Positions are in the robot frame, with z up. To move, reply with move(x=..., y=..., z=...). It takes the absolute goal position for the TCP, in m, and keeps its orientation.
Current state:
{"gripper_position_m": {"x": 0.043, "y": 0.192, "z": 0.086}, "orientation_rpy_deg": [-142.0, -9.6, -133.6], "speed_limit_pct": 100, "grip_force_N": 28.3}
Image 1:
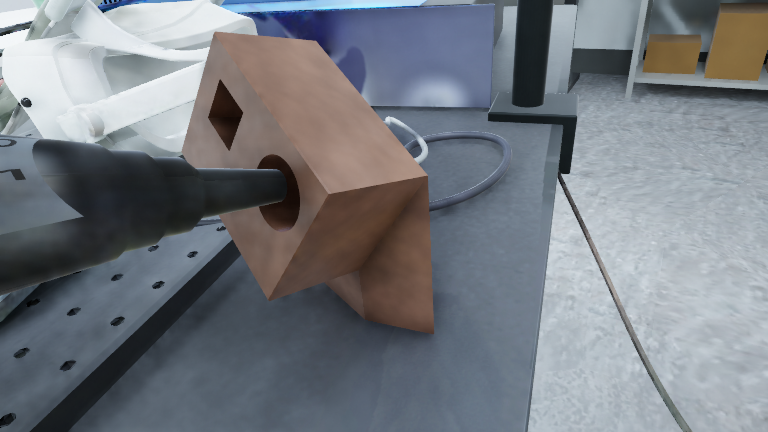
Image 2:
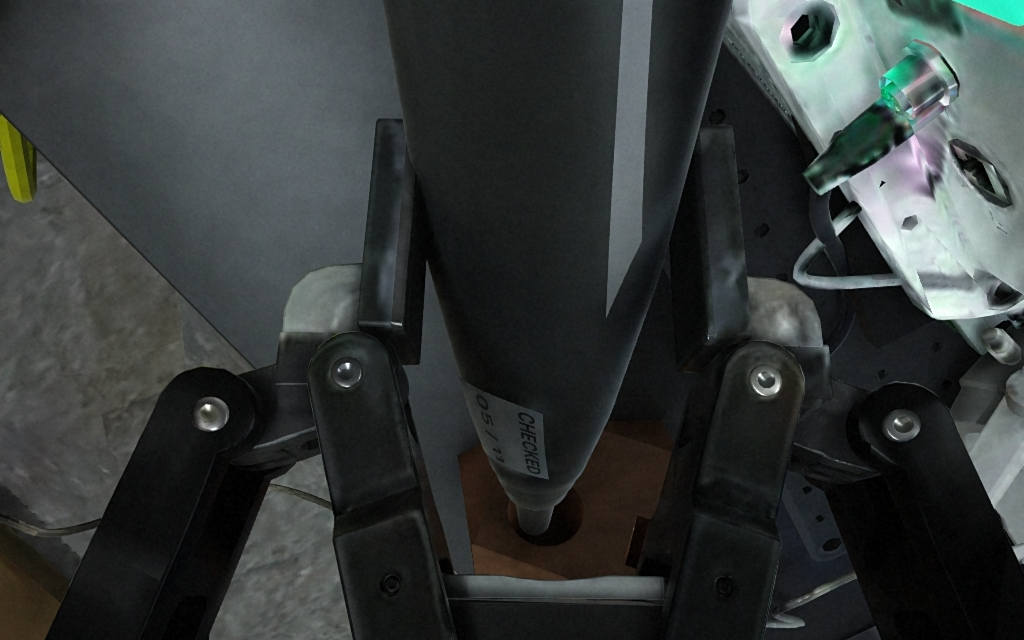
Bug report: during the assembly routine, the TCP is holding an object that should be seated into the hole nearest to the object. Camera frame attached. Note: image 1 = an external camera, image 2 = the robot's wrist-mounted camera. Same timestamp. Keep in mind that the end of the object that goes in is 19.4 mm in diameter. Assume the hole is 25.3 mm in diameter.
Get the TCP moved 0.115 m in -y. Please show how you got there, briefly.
Now at {"x": 0.043, "y": 0.192, "z": 0.086}
Move by {"x": 0.000, "y": -0.115, "z": 0.000}
x: 0.043 + 0.000 = 0.043
y: 0.192 - 0.115 = 0.077
z: 0.086 + 0.000 = 0.086
Answer: move(x=0.043, y=0.077, z=0.086)
